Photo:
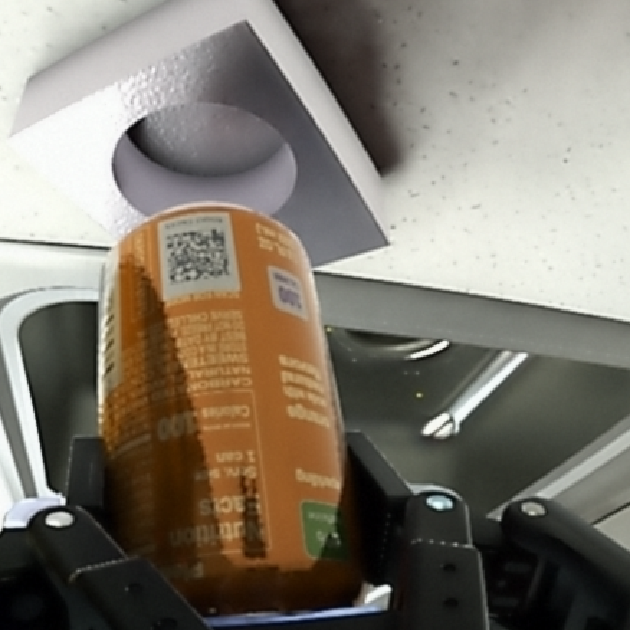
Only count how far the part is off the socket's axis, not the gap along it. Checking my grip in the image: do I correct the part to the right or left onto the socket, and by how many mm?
Left, 1.3 mm

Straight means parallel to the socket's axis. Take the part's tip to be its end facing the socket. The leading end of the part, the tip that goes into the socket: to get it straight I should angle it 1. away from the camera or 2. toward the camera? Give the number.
2

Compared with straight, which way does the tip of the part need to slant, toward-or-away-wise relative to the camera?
Toward the camera

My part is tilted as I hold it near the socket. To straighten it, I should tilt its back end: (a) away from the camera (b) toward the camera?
a

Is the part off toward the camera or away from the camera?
toward the camera

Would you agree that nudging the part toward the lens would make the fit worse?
Yes

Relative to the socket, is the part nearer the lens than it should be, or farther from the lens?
Nearer

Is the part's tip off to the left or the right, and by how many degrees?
The left, 8°

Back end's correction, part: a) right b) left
b

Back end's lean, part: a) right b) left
a
